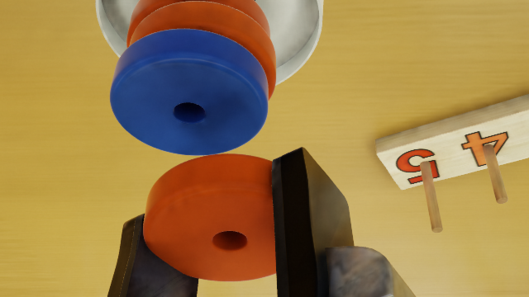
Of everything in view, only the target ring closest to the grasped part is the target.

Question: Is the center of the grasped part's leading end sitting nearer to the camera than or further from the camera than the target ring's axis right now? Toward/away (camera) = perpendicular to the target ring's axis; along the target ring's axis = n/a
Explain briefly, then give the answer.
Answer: Leading end at (230, 205), target ring at (189, 113)
Gap along the axis ≈ 19.8 mm
Pushed straight on, it lands at (233, 136)
Its miss has a component of 19.5 px further from the camera
Scale that way ≈ 2.53 px/mm
Offset = 19.5 / 2.53 = 7.7 mm
Final answer: further
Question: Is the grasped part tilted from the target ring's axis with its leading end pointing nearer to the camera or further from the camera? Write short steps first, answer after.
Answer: If it were straight, the grasped part would be seen about 60° from end-on
It's seen about 53° from end-on
Its rear end leans 60 - 53 = 7° nearer to the camera, so its leading end points further from the camera
Final answer: further
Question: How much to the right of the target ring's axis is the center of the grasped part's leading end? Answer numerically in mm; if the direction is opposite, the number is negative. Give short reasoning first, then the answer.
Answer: Leading end at (230, 205), target ring at (189, 113)
Gap along the axis ≈ 19.8 mm
Pushed straight on, it lands at (233, 136)
Its miss has a component of 45.1 px to the right
Scale that way ≈ 4.12 px/mm
Offset = 45.1 / 4.12 = 10.9 mm
Final answer: 10.9
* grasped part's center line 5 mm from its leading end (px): (230, 223)
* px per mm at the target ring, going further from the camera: 2.7
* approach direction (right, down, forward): [0.00, -0.81, 0.59]
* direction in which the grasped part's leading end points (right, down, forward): [-0.03, -0.73, 0.68]
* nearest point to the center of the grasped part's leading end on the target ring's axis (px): (182, 184)
